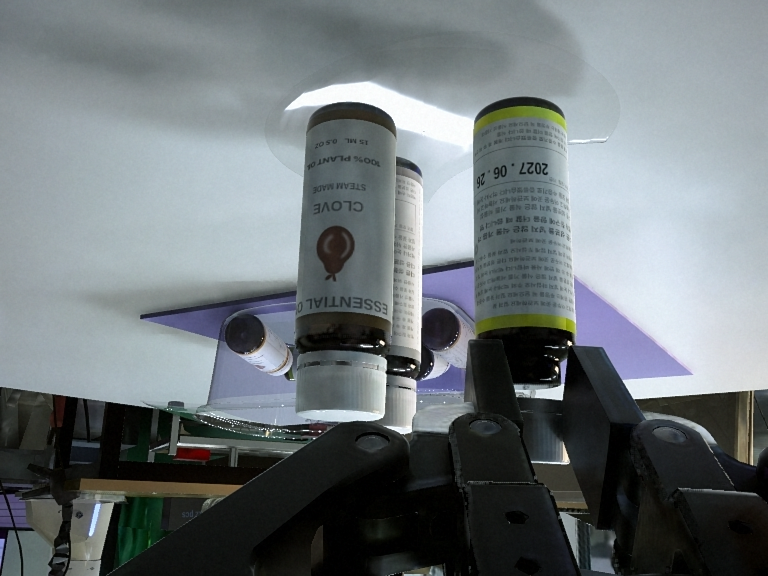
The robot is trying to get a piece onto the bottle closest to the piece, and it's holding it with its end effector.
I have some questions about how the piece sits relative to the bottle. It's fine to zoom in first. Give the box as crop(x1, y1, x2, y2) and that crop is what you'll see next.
crop(460, 330, 590, 460)
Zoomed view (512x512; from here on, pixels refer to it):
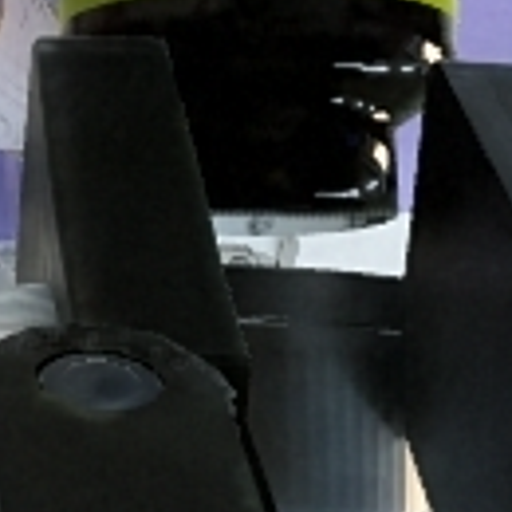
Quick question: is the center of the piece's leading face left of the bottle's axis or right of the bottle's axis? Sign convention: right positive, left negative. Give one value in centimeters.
-0.06
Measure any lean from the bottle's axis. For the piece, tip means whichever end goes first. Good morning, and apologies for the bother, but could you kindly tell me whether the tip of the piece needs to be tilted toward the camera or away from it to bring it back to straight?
Away
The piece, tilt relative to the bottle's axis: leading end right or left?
Right
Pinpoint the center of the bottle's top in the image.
(261, 215)
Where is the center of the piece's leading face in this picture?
(253, 279)
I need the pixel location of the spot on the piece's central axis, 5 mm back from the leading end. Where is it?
(251, 365)
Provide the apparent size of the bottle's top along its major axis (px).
274 px
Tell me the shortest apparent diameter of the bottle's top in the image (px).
45 px
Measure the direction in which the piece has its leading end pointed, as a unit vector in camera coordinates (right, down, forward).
[0.05, -0.98, 0.21]
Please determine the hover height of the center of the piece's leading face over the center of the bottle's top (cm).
0.38 cm
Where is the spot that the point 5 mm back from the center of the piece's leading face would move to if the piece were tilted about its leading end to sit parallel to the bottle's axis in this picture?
(255, 364)
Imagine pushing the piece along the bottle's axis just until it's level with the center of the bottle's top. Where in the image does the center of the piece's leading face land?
(251, 215)
